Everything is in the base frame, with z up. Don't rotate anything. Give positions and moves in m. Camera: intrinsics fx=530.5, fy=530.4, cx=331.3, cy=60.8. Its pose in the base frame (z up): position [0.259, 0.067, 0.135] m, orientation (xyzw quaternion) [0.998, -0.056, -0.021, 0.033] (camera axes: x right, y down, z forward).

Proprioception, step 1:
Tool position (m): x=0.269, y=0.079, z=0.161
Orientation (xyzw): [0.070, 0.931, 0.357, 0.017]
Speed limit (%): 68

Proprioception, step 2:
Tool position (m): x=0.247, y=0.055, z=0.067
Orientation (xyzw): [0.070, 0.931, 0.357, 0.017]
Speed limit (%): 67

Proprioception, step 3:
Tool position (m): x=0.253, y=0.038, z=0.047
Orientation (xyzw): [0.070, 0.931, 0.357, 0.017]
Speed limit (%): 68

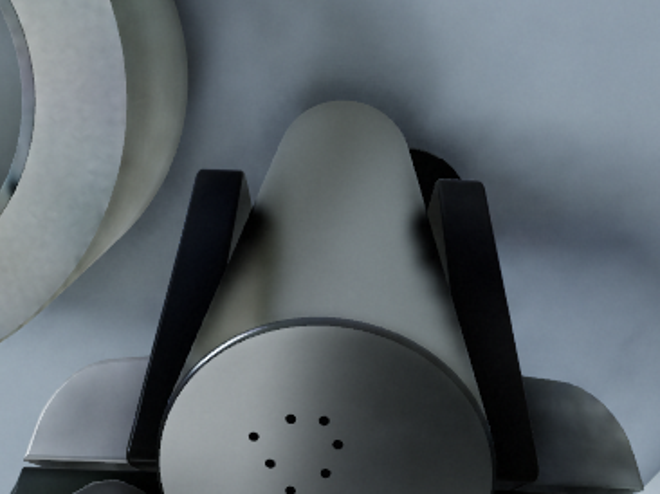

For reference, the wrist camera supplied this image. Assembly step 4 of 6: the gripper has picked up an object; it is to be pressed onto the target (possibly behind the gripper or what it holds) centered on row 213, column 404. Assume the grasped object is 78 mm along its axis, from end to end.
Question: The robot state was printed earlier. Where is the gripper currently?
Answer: x=0.253, y=0.038, z=0.047

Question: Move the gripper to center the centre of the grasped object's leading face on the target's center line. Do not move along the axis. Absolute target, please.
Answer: x=0.267, y=0.023, z=0.047

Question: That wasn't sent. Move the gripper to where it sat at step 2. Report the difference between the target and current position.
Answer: x=-0.006, y=0.017, z=0.020

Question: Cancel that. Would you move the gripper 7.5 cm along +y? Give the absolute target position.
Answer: x=0.253, y=0.113, z=0.047
